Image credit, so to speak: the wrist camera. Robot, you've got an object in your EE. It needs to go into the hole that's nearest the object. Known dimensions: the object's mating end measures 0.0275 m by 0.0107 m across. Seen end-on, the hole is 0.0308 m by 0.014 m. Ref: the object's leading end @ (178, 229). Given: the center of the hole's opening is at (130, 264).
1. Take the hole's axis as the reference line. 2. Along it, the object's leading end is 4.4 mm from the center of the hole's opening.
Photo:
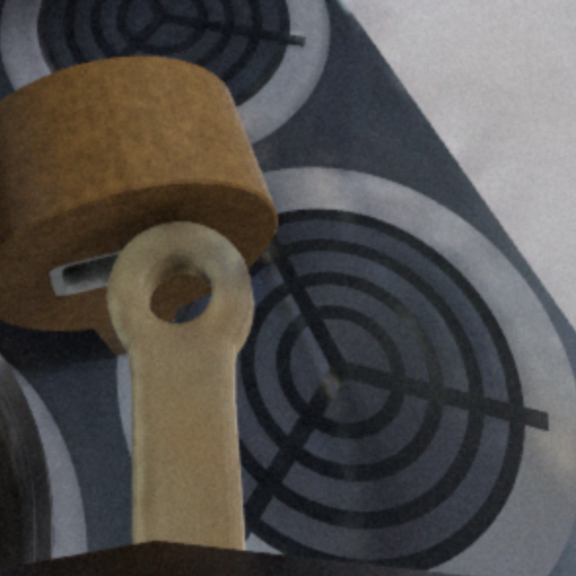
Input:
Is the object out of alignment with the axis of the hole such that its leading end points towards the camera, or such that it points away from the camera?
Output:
Away
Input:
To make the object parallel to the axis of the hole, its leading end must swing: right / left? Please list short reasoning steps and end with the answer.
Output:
Leading end at (178, 229)
50 mm back along its center line: (187, 518)
If it were straight, that would be at (263, 510)
The difference has a component of 74.8 px left
At about 6.13 px/mm, that's 74.8 / 6.13 = 12.2 mm
Its tail end leans asin(12.2 / 50) = 14° that way, so its leading end points right
=> Left
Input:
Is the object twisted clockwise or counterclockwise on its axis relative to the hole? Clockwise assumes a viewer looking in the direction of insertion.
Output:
Counterclockwise
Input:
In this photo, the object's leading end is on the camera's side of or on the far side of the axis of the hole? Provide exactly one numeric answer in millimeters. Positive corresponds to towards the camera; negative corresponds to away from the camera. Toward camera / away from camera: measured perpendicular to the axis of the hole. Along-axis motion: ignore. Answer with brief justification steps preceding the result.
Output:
Leading end at (178, 229), hole at (130, 264)
Gap along the axis ≈ 4.4 mm
Pushed straight in, it lands at (172, 210)
Its miss has a component of 40.6 px towards the camera
Scale that way ≈ 2.01 px/mm
Offset = 40.6 / 2.01 = 20.2 mm
=> +20.2
